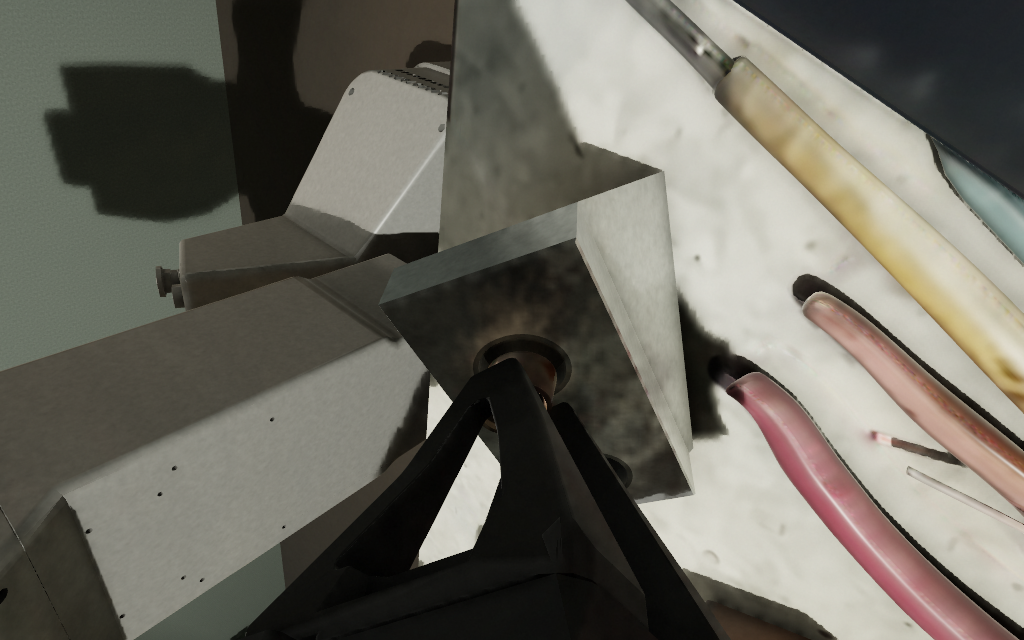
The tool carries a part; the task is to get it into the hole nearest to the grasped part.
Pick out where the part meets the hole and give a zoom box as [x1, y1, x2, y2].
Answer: [440, 330, 600, 490]
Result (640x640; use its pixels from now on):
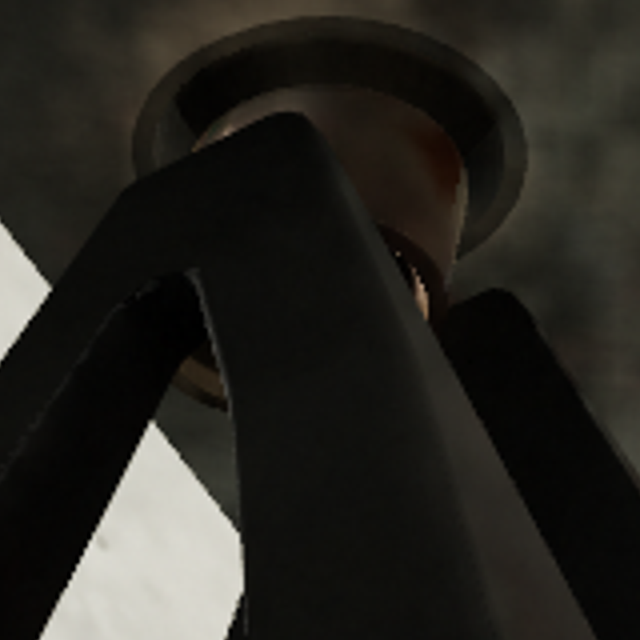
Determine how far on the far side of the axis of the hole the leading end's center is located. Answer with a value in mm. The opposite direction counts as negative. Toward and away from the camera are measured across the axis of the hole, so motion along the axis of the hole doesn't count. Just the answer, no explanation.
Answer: 2
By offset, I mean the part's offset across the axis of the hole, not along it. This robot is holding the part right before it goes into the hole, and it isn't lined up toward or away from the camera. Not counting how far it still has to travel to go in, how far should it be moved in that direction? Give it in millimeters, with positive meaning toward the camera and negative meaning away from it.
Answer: +2 mm
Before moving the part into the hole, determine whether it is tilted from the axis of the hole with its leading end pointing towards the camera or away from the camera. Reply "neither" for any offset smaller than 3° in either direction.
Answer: neither
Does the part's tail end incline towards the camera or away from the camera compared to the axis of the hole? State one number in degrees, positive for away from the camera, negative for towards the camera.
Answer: -0.5
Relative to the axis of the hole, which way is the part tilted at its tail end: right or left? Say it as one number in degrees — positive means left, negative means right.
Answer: -0.9
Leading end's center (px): (324, 182)
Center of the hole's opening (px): (327, 160)
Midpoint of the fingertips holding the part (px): (327, 244)
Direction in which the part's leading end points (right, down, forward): [0.09, -0.64, 0.76]
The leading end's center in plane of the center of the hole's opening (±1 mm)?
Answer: Yes
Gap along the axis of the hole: 1 mm
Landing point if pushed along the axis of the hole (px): (325, 175)
